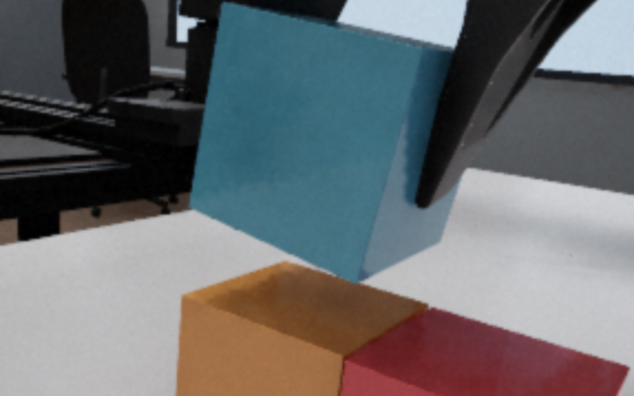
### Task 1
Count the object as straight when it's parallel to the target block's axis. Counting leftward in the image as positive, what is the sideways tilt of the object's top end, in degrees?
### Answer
-7°

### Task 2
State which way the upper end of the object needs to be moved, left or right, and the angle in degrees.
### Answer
Left, 7 degrees

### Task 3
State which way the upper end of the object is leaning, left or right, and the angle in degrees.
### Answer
Right, 7 degrees

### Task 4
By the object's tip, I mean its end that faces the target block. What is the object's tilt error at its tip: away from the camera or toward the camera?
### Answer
The tip is off by 5° away from the camera.

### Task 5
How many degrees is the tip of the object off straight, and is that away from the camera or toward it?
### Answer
5°, away from the camera

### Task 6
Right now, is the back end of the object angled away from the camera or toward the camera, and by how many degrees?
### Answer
Toward the camera, 5 degrees
